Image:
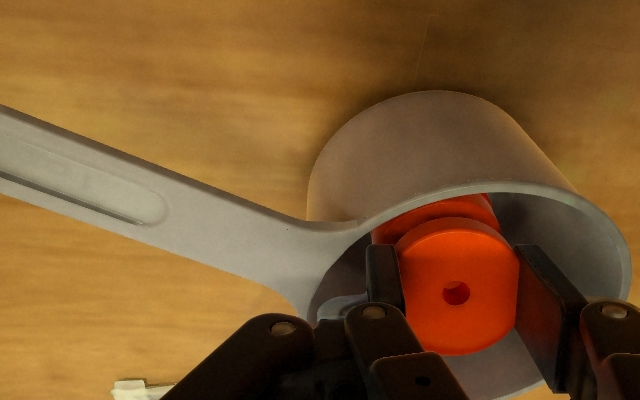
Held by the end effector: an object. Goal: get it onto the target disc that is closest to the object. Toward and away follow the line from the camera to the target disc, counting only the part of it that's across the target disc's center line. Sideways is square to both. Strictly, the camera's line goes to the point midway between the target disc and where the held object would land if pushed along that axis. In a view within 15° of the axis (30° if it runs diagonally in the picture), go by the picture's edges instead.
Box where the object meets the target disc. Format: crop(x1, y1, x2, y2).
crop(320, 130, 580, 390)
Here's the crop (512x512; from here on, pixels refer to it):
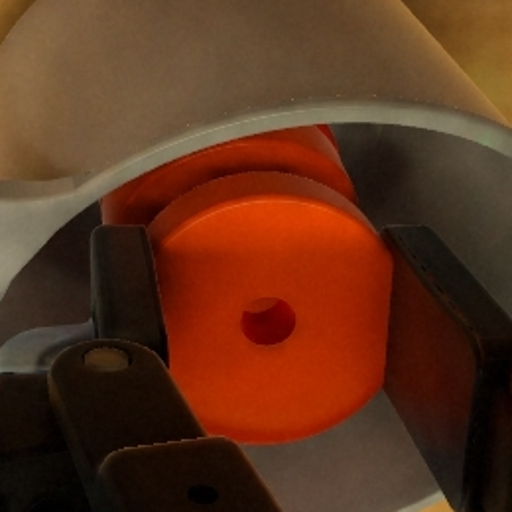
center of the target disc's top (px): [235, 241]
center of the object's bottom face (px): [254, 293]
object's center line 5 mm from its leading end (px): [260, 309]
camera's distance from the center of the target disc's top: 18.2 cm
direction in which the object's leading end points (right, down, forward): [0.04, -0.32, 0.95]
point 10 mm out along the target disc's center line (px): [252, 289]
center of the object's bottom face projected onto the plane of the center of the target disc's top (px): [236, 241]
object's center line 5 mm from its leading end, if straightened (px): [263, 318]
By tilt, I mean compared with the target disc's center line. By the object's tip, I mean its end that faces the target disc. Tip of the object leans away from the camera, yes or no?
Yes
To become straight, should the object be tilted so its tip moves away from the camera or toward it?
It should be tilted so its tip moves toward the camera.
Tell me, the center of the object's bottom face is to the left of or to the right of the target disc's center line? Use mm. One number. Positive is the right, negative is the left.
0.1
